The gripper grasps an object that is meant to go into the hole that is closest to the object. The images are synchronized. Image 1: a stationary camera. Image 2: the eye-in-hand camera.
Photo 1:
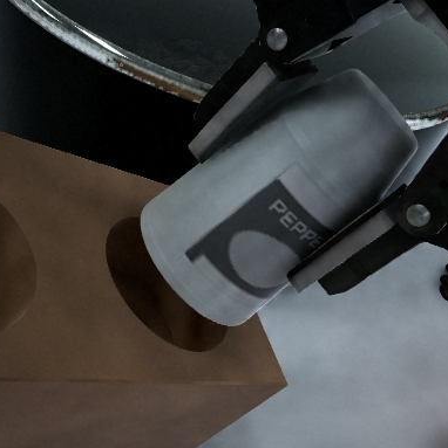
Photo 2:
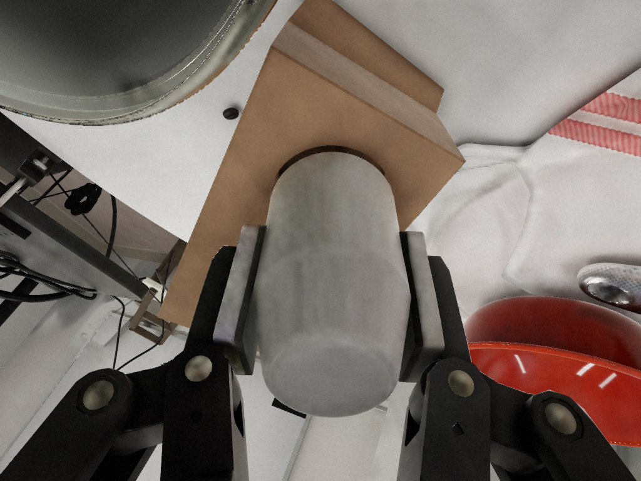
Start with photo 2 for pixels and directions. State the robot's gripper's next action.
Swing the object's rear end 5 degrees to the far side, pivoting on its leading end. Move the object 2.6 mm to the far side. Then push it straight in.
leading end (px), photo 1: (197, 261)
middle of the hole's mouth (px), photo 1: (170, 281)
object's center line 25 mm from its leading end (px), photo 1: (259, 210)
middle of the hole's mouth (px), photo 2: (330, 202)
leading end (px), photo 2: (331, 211)
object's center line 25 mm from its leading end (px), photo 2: (331, 251)
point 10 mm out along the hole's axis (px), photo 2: (330, 217)
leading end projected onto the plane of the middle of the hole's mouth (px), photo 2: (332, 197)
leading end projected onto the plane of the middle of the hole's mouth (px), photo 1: (175, 279)
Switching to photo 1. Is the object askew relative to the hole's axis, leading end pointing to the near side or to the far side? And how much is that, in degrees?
5 degrees to the near side
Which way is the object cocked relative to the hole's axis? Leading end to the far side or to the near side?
near side
